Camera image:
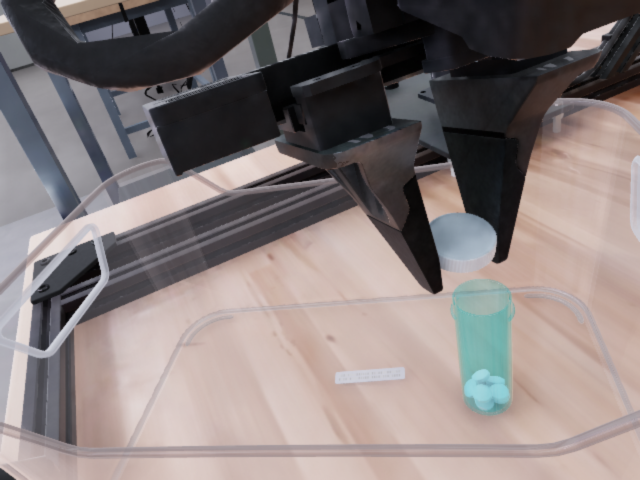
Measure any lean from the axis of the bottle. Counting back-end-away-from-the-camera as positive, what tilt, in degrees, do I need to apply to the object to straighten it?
9 degrees
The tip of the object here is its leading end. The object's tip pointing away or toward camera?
away
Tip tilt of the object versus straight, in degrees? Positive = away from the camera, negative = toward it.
+9°
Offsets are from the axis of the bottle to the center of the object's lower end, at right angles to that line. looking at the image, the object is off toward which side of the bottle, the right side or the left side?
the left side
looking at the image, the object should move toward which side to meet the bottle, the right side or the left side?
the right side
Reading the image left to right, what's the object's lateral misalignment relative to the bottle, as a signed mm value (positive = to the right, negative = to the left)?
-7.1 mm
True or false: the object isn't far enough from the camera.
False
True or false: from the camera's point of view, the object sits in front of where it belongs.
False
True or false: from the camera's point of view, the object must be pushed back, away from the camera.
False
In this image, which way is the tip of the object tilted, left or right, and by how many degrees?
Left, 7 degrees
